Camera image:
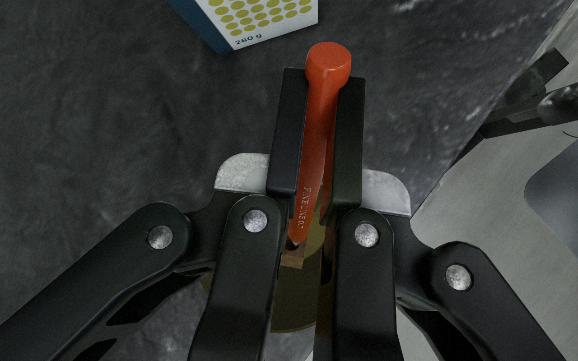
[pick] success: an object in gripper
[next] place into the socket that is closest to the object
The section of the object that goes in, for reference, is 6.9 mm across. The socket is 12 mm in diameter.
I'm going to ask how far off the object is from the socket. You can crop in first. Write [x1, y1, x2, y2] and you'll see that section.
[240, 190, 340, 290]
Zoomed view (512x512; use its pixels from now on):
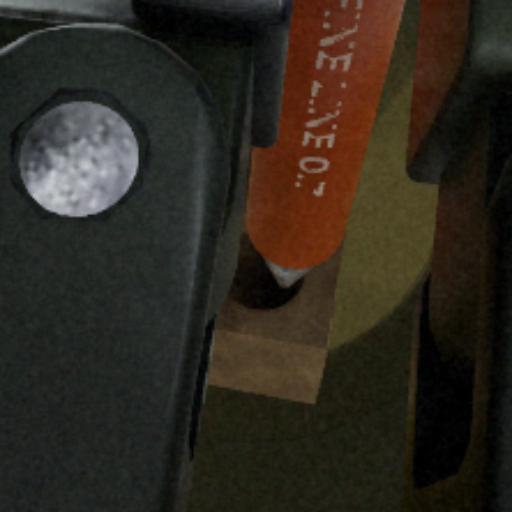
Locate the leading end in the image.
(284, 282)
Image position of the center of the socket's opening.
(261, 267)
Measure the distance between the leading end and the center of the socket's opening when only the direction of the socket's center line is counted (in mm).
1.1
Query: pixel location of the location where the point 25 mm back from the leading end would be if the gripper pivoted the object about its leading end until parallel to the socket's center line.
(297, 197)
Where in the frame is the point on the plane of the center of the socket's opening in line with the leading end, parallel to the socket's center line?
(284, 286)
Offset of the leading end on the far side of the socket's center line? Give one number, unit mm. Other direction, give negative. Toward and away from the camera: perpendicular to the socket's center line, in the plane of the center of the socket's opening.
-2.2
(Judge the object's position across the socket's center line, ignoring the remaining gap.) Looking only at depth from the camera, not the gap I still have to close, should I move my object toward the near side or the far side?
Toward the far side.
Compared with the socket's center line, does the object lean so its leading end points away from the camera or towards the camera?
Away
